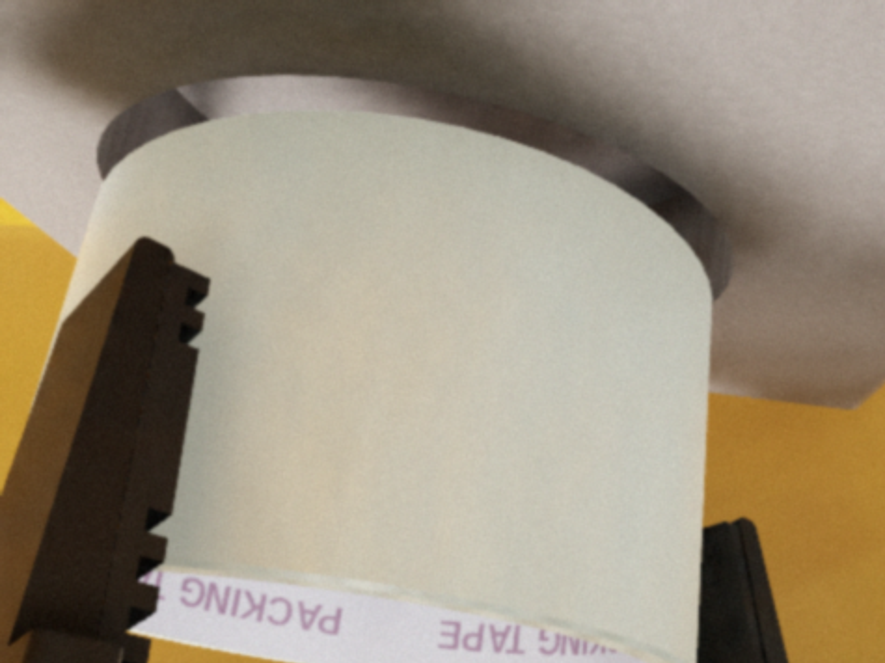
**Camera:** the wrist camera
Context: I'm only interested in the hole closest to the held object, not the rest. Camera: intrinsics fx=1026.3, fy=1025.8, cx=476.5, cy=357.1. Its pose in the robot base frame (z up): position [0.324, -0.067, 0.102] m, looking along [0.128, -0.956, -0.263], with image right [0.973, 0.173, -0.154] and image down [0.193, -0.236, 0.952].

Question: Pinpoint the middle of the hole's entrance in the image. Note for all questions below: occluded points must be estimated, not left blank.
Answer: (416, 244)
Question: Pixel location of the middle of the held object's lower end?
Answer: (405, 291)
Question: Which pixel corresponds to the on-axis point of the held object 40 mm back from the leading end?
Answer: (356, 576)
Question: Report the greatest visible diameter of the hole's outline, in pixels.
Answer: 645 px
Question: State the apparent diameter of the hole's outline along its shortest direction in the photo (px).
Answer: 239 px
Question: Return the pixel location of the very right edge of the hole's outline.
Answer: (714, 301)
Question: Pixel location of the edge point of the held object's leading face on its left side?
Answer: (101, 238)
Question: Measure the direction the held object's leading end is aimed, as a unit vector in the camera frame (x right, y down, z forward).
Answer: [0.13, -0.92, 0.38]
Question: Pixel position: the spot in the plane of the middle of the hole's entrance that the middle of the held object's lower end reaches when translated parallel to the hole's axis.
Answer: (414, 239)
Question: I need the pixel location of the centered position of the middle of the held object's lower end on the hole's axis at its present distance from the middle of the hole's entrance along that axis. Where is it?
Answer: (407, 296)
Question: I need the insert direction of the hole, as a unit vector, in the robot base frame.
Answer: [0.00, 0.00, -1.00]
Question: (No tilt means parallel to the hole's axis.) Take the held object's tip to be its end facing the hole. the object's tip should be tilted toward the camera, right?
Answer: yes
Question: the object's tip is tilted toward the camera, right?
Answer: no
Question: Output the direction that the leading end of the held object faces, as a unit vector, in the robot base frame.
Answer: [-0.01, -0.13, -0.99]
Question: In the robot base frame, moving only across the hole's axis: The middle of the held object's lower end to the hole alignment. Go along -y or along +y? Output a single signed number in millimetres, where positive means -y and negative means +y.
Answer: 2.0
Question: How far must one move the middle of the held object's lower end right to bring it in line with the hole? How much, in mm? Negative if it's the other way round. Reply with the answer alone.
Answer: 0.4
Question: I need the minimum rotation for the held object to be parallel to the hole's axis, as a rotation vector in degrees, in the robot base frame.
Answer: [7, 0, 0]
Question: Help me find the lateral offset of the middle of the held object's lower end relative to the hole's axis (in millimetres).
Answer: 2.0 mm
